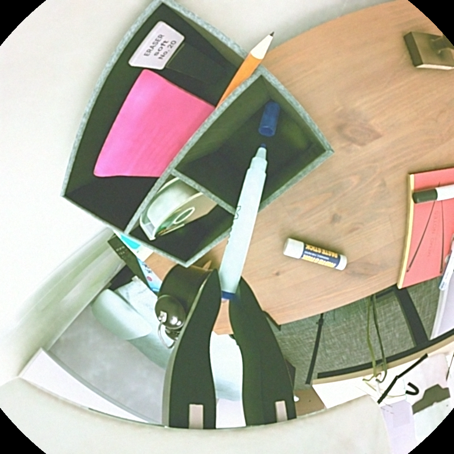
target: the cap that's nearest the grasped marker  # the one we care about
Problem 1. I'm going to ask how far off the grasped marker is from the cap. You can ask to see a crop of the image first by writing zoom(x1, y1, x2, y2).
zoom(230, 90, 330, 190)
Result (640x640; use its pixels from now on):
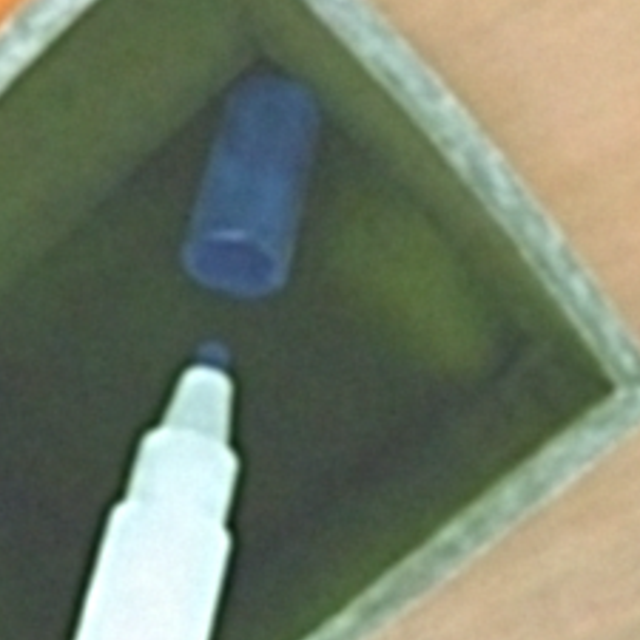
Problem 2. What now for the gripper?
Tilt the grasped marker's rear end 3° further from the camera, pivoting on its leading end. Shift the grasped marker 5.3 mm further from the camera. Then push it straight in.
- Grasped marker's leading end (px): [215, 348]
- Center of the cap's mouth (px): [234, 265]
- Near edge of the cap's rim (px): [240, 240]
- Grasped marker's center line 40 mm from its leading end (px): [149, 607]
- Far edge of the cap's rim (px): [227, 289]
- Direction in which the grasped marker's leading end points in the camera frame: [0.27, -0.94, 0.20]
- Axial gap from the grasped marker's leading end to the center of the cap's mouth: 18.7 mm
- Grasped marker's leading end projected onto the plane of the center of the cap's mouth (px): [242, 244]
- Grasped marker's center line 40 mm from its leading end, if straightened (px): [144, 614]
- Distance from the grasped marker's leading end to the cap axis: 5.3 mm
